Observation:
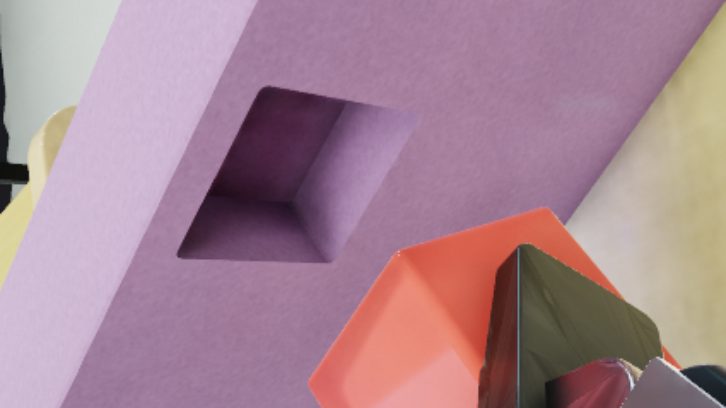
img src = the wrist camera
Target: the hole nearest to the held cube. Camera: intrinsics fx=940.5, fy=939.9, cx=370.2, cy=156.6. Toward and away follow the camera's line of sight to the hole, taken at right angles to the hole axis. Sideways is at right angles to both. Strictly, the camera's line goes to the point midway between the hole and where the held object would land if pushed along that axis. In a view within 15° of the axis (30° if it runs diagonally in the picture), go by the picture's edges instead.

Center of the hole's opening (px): (301, 184)
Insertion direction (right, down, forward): [-0.48, -0.60, 0.63]
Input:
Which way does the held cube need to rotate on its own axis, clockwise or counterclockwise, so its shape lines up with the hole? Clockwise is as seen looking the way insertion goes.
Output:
Clockwise
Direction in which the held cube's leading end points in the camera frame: [-0.54, -0.72, 0.45]
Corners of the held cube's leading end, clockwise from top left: (393, 247), (548, 201), (449, 326), (302, 383)
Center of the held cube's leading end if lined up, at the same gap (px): (393, 315)
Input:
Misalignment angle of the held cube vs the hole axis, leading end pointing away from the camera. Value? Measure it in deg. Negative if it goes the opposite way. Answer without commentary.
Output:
-13
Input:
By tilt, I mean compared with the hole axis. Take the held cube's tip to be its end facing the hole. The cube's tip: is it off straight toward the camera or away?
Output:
Toward, by 13°.
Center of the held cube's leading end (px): (425, 292)
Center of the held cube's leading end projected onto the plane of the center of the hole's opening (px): (329, 164)
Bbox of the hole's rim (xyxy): [173, 84, 422, 263]
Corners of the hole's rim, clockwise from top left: (262, 84), (422, 114), (332, 263), (173, 258)
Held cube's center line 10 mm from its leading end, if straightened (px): (466, 346)
